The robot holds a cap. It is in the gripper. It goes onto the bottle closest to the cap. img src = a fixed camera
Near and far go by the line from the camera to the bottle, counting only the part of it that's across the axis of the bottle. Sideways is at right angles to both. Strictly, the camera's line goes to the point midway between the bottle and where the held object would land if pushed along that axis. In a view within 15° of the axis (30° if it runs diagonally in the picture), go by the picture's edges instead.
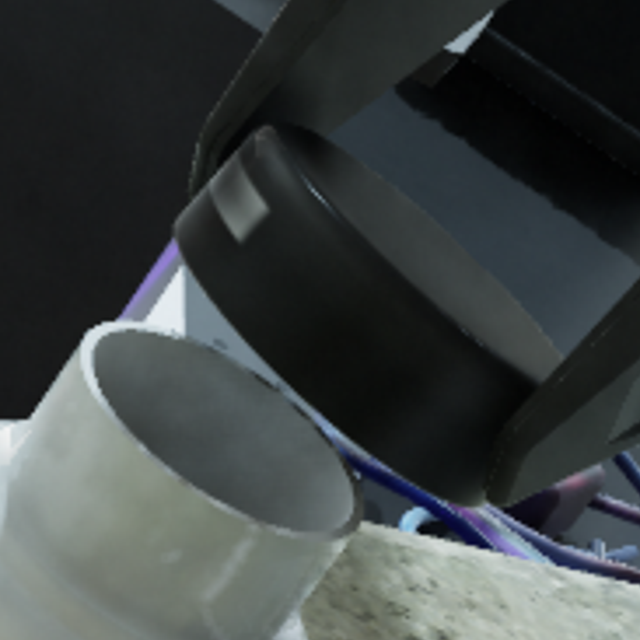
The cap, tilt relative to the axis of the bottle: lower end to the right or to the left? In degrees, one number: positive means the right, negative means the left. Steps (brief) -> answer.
Lower end at (328, 363)
10 mm back along its center line: (398, 288)
If it were straight, that would be at (385, 283)
The difference has a component of 13.9 px to the right
At about 10.56 px/mm, that's 13.9 / 10.56 = 1.3 mm
Its upper end leans asin(1.3 / 10) = 7° that way, so its lower end points to the left
Answer: -7

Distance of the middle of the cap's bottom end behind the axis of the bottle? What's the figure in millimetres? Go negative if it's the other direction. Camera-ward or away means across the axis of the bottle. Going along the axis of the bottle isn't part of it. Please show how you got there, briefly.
Lower end at (328, 363), bottle at (223, 428)
Gap along the axis ≈ 8.0 mm
Pushed straight on, it lands at (284, 426)
Its miss has a component of 36.6 px away from the viewer
Scale that way ≈ 4.14 px/mm
Offset = 36.6 / 4.14 = 8.8 mm
Answer: 8.8

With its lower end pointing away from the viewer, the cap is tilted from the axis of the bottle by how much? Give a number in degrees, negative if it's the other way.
-10

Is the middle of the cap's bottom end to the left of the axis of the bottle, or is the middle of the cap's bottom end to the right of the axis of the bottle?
Right
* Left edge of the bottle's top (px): (86, 331)
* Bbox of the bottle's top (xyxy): [80, 321, 364, 542]
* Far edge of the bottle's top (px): (262, 376)
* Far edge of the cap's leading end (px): (347, 326)
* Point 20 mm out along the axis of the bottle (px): (338, 266)
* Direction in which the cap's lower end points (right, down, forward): [-0.64, 0.71, 0.29]
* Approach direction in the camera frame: [-0.49, 0.75, 0.44]
